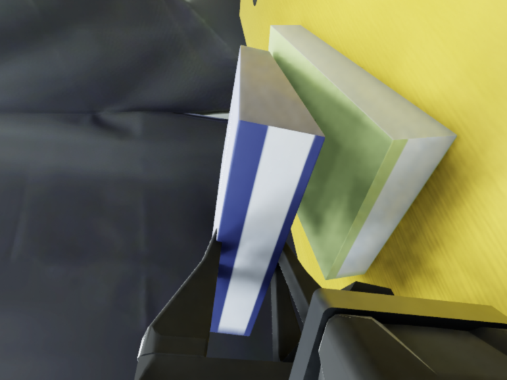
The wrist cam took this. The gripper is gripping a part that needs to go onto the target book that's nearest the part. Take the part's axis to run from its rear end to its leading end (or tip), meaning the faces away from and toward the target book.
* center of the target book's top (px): (293, 133)
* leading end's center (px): (262, 157)
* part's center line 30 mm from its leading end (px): (231, 152)
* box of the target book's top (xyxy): [261, 24, 394, 280]
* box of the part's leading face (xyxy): [245, 51, 329, 336]
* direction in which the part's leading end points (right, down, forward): [0.98, 0.15, 0.12]
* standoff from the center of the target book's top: 43 mm
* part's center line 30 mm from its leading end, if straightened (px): (231, 160)
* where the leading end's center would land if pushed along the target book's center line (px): (304, 154)
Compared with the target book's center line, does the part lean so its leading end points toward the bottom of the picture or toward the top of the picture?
down
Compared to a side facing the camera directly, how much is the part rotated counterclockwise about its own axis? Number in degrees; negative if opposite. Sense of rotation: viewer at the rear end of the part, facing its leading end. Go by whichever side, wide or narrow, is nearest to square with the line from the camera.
-27
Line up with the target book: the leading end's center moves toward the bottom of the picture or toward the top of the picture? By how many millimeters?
up, 22 mm
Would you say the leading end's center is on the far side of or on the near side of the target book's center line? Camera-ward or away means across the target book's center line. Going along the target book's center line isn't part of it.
near side
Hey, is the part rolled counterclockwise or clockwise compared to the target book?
counterclockwise
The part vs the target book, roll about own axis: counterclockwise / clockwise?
counterclockwise
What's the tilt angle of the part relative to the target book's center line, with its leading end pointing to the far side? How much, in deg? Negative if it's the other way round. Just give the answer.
-4
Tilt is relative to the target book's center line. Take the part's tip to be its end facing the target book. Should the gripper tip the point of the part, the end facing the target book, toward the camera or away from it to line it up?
Away from it
